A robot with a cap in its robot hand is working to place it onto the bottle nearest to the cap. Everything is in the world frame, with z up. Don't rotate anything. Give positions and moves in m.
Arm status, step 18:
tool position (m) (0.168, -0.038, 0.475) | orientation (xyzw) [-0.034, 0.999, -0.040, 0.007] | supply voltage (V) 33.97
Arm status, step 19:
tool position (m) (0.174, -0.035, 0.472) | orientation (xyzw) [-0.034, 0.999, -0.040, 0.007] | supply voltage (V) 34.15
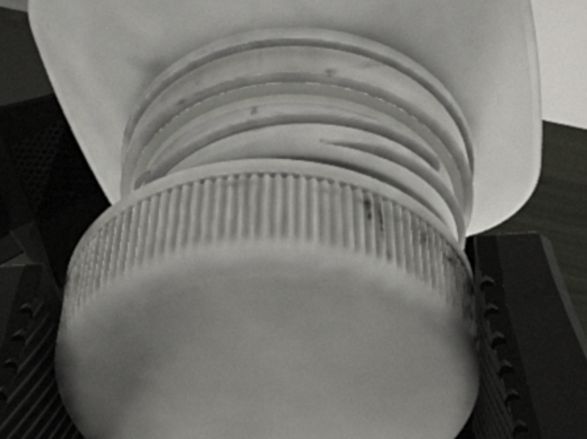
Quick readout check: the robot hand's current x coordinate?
0.174
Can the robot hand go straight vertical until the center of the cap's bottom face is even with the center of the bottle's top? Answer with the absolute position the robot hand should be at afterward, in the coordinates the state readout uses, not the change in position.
(0.174, -0.035, 0.462)
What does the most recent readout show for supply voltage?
34.15 V
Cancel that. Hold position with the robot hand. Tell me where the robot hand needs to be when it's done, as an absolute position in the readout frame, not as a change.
(0.174, -0.035, 0.472)
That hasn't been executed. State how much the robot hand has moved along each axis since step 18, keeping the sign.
(0.006, 0.003, -0.003)
